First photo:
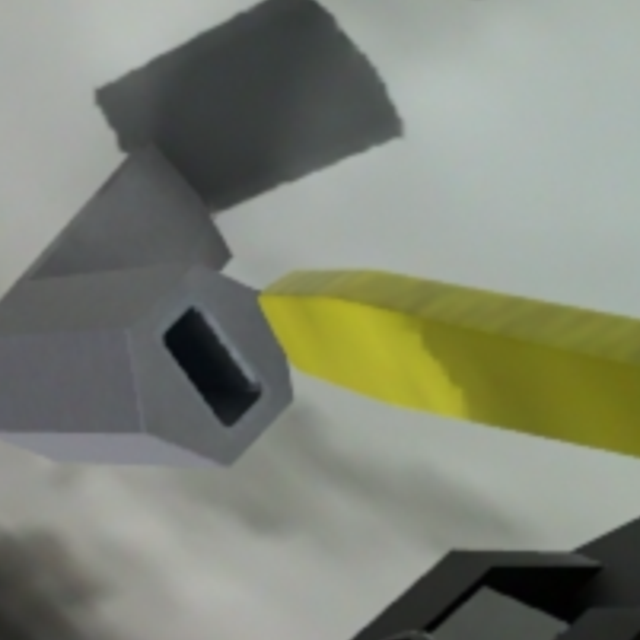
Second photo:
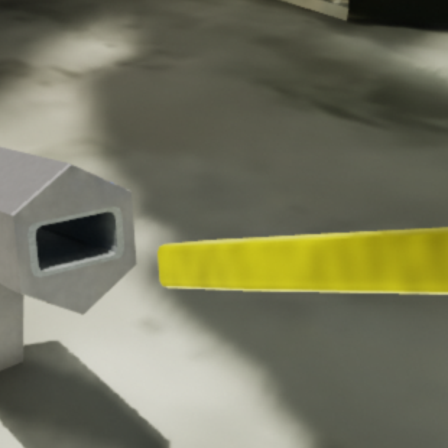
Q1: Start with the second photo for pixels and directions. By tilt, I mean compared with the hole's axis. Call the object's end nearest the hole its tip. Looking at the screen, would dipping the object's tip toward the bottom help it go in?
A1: No
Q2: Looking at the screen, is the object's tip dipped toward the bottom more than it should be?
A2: Yes
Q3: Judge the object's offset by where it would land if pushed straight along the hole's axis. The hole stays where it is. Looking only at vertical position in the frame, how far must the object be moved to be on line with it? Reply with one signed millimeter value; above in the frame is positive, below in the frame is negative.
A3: -2.3 mm
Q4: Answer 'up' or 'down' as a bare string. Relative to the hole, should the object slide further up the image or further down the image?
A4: down
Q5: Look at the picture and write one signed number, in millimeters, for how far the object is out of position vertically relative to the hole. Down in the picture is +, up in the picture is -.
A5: -2.3 mm
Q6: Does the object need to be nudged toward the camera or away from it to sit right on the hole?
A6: Toward it
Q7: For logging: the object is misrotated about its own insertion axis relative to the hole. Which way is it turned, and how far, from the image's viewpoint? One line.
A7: clockwise 7 degrees
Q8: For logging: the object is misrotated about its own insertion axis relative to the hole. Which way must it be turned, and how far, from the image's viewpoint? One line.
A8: counterclockwise 7 degrees
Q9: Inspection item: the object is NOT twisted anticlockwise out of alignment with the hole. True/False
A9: True
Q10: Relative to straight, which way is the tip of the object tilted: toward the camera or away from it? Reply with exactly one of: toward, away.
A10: away
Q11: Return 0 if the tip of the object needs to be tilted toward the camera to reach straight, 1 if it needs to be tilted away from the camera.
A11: 0
